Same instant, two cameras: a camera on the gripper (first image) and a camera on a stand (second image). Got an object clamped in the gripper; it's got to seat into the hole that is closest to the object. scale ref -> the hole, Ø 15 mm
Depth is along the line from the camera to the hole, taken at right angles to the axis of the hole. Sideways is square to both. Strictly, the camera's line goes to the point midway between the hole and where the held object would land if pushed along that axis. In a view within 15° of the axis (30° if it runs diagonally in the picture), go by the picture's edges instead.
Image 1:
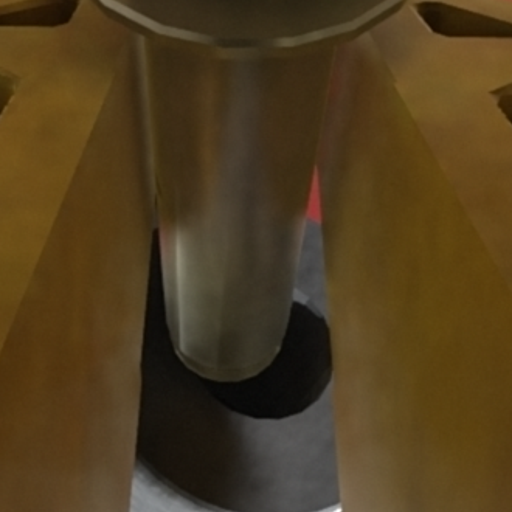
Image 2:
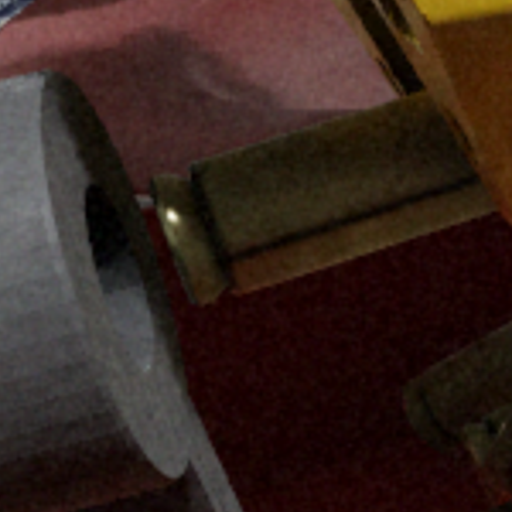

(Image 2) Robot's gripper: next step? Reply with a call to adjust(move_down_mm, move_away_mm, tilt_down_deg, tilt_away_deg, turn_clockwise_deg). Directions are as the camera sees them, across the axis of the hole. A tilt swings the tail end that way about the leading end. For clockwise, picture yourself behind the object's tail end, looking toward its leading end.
adjust(1.4, -4.1, 3, -11, 0)
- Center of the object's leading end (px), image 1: (226, 328)
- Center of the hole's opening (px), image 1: (262, 344)
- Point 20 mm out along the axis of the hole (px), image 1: (322, 249)
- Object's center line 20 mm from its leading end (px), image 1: (231, 223)
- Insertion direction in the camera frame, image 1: [-0.21, 0.57, 0.79]
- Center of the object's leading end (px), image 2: (168, 244)
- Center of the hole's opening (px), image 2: (120, 276)
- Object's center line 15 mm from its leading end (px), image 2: (351, 185)
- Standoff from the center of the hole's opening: 3 mm
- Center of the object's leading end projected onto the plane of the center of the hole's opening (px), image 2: (125, 255)
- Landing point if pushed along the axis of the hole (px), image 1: (219, 342)
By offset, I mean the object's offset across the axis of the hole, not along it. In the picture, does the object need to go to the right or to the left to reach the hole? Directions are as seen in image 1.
It needs to go to the right.
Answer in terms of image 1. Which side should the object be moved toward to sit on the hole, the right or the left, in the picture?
right
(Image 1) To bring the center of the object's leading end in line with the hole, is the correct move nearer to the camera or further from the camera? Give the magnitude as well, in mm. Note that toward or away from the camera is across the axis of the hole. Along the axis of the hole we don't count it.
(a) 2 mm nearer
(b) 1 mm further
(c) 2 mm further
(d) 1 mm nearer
c
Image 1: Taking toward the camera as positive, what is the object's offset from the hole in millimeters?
2 mm
